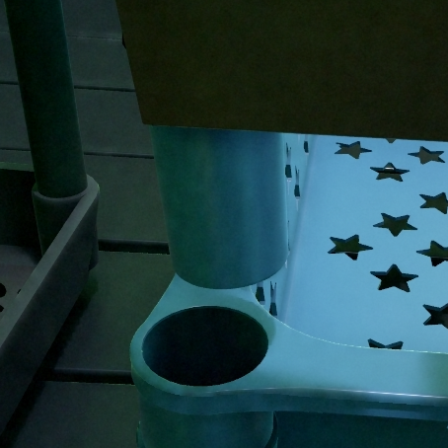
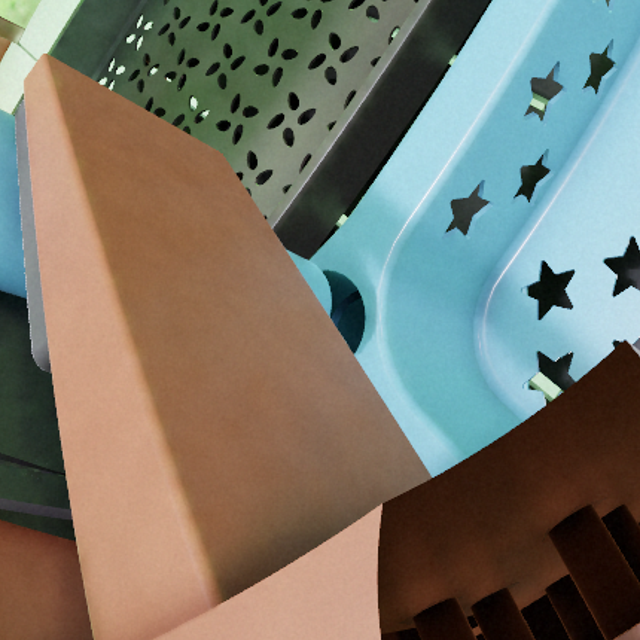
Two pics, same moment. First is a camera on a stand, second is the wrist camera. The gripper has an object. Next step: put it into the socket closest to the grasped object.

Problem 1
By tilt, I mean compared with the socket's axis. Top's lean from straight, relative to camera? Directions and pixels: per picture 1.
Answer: 2° away from the camera.
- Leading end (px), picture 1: (231, 261)
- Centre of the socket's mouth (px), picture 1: (205, 342)
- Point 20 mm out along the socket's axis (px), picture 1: (202, 236)
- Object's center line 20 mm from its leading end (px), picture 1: (218, 142)
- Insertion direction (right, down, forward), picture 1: [-0.08, 0.85, 0.52]
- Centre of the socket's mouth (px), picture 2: (317, 323)
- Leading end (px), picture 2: (290, 313)
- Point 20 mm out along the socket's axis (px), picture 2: (245, 305)
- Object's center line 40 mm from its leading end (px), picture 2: (82, 235)
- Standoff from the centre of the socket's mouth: 14.1 mm
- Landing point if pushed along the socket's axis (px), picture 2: (338, 324)
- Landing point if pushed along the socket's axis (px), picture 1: (231, 333)

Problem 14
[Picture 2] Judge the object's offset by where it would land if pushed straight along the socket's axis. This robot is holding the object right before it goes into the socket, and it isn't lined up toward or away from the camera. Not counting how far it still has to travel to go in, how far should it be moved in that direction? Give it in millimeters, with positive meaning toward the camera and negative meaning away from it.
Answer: -4.5 mm
